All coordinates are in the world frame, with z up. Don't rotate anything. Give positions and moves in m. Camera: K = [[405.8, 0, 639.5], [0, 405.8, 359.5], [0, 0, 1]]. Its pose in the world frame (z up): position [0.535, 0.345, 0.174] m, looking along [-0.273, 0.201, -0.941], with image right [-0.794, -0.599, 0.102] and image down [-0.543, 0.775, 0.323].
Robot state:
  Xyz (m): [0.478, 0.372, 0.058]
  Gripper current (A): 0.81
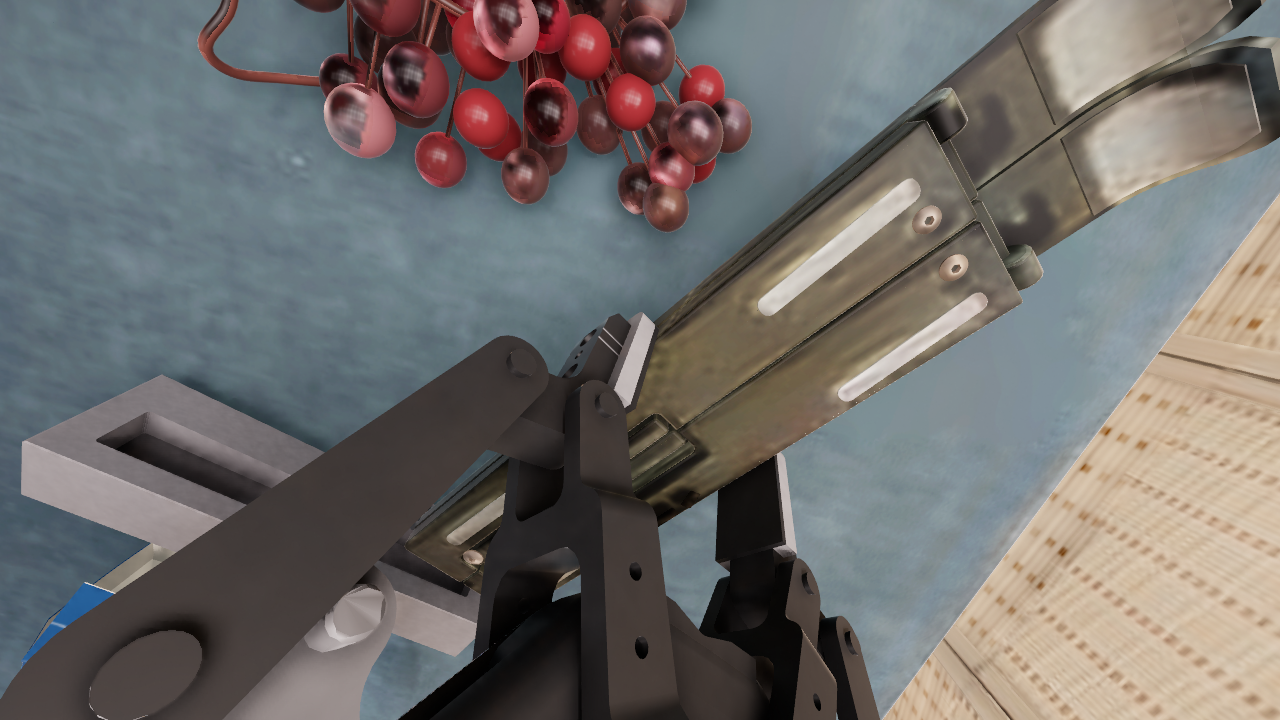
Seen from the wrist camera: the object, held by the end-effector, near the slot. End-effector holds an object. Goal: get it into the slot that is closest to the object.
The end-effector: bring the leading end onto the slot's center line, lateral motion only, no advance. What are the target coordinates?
[0.500, 0.372, 0.056]
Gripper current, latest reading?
0.81 A
